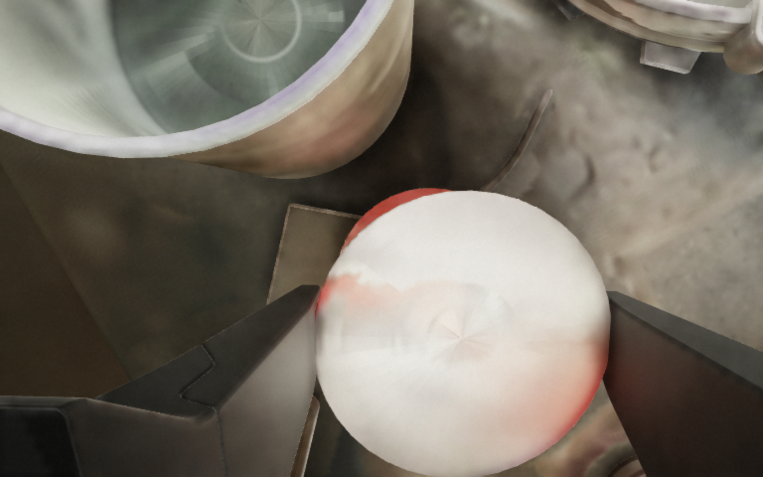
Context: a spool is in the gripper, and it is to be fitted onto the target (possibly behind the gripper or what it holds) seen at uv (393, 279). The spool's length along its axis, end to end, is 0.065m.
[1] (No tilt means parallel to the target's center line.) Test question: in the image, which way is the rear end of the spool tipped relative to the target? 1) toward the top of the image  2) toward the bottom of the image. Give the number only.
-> 2
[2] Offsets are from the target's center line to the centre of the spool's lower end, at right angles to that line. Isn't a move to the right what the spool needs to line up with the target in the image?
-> No
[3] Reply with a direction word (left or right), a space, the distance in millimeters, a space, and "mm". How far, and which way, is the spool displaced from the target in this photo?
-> right 10.4 mm
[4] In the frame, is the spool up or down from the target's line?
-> It's up from the line in the frame.
